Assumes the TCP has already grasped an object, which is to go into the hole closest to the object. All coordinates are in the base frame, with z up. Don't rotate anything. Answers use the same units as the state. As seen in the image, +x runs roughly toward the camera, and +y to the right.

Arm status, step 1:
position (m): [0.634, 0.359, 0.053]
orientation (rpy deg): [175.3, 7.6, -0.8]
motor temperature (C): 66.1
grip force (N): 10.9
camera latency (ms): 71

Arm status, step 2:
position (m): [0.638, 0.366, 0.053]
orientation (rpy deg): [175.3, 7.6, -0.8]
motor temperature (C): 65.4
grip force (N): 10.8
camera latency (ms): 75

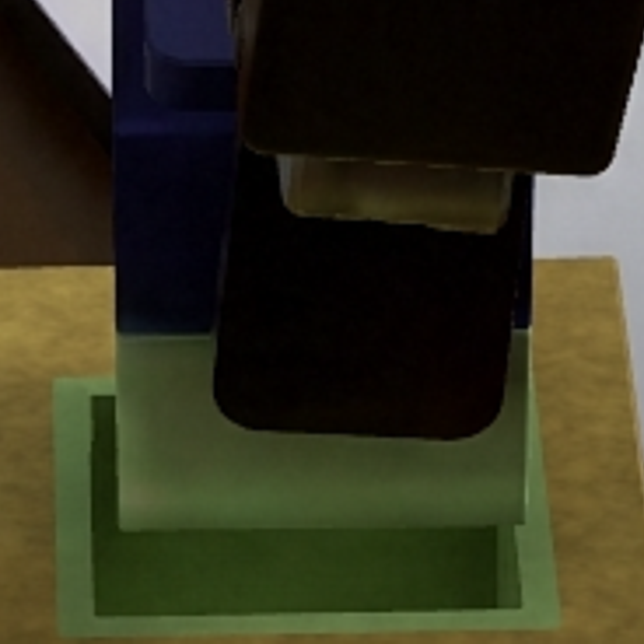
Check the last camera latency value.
75 ms
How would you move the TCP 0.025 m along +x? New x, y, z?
[0.663, 0.366, 0.053]
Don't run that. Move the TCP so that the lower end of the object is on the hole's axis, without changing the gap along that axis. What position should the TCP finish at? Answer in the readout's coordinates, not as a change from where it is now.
[0.641, 0.364, 0.053]
